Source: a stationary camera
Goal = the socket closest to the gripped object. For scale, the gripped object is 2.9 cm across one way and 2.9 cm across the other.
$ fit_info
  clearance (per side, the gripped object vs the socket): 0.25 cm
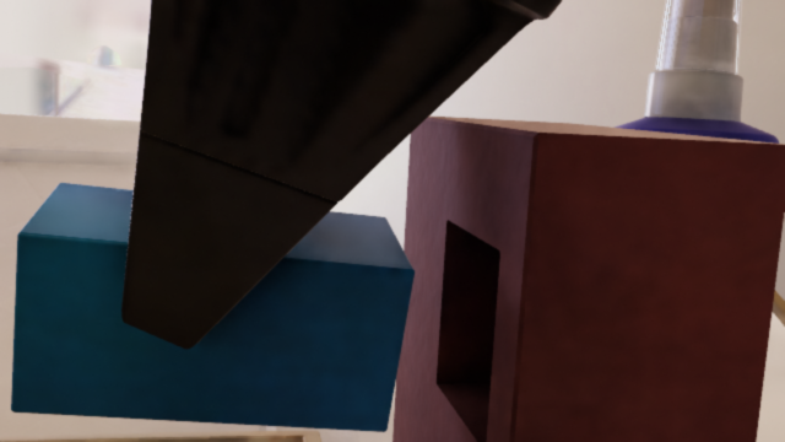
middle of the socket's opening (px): [464, 325]
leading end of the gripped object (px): [387, 318]
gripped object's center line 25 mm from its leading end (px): [245, 306]
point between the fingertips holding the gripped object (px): [169, 313]
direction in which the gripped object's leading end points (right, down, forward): [0.97, 0.10, 0.20]
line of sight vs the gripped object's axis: 78°
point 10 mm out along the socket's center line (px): [410, 325]
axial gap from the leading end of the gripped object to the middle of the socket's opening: 14.5 mm
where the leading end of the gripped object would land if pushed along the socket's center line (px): [465, 318]

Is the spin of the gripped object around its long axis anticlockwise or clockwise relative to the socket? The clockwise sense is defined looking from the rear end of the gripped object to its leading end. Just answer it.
clockwise

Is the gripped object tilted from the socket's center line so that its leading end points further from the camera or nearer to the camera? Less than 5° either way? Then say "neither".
neither

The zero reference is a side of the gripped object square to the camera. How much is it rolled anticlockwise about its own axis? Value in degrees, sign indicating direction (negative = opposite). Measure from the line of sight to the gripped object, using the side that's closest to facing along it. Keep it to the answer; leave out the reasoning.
-23

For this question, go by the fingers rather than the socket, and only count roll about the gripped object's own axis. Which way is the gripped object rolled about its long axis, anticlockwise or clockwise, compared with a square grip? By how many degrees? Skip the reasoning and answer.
3° clockwise

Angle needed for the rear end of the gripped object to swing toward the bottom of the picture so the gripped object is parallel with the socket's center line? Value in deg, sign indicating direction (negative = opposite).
+4

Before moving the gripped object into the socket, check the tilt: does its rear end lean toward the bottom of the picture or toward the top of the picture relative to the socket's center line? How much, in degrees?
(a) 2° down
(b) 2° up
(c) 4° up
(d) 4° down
c

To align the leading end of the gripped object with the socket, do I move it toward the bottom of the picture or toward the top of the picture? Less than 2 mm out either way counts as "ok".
ok

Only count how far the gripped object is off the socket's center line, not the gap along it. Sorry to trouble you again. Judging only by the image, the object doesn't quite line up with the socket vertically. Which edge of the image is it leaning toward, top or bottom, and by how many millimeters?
Top, 1.3 mm
